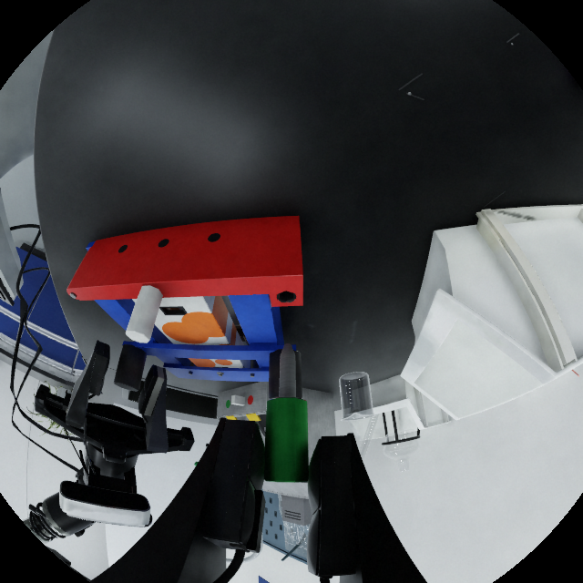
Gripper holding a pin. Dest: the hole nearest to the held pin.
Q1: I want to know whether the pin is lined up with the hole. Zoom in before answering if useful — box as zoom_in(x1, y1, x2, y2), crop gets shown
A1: zoom_in(180, 270, 350, 440)
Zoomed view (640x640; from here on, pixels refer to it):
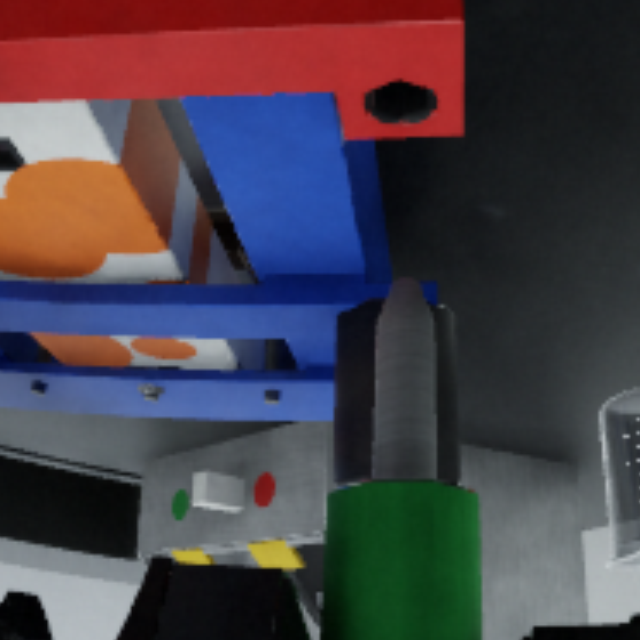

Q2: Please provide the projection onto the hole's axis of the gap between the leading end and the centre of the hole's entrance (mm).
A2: 26.6

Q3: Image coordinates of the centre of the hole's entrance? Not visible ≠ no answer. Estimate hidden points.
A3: (400, 104)

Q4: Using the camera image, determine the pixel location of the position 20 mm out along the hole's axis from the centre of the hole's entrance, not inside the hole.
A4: (401, 246)

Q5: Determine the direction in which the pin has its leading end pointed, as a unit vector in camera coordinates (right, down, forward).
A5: [0.00, -0.74, 0.67]

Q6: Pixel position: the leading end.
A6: (406, 282)

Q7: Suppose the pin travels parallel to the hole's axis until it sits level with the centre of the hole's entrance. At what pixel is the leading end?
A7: (404, 83)

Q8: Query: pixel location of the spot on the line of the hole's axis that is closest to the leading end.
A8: (402, 299)

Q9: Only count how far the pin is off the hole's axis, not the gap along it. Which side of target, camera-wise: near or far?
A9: Near.

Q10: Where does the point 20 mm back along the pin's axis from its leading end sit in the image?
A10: (404, 458)

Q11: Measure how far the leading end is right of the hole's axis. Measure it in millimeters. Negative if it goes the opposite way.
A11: 0.5

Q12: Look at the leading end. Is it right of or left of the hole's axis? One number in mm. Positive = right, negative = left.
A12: 0.5

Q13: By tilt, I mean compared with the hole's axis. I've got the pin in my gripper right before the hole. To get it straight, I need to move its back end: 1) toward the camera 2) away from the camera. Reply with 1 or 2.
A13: 2

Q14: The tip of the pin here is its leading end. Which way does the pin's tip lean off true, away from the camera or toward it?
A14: Away
